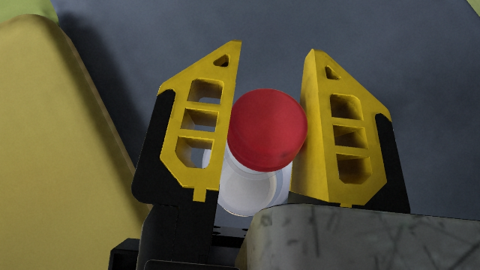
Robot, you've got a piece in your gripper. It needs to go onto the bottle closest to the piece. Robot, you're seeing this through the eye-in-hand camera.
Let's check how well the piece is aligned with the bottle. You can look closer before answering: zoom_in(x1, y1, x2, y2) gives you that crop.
zoom_in(210, 60, 350, 200)
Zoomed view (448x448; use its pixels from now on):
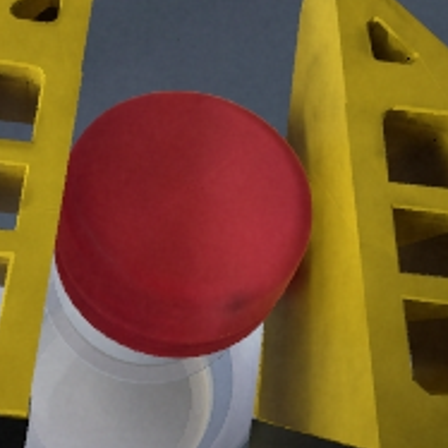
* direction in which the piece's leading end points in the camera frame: [-0.10, 0.48, 0.87]
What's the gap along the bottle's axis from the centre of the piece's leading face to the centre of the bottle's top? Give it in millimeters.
Unclear from nearly end-on: probably 3 to 19 mm. A side view would help.
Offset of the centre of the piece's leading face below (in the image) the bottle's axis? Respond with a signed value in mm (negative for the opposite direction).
1
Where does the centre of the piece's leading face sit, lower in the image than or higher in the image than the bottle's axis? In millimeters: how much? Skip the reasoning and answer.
lower, 1 mm
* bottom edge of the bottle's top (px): (155, 356)
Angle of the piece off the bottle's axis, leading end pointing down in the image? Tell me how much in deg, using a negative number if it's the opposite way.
15
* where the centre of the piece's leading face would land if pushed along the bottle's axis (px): (166, 260)
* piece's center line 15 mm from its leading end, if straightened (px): (179, 223)
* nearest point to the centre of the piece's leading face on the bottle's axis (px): (157, 245)
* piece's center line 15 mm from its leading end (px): (189, 193)
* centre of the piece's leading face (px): (169, 251)
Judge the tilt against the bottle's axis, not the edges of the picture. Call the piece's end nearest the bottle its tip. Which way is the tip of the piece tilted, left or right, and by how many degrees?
Left, 5 degrees
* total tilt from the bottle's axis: 16°
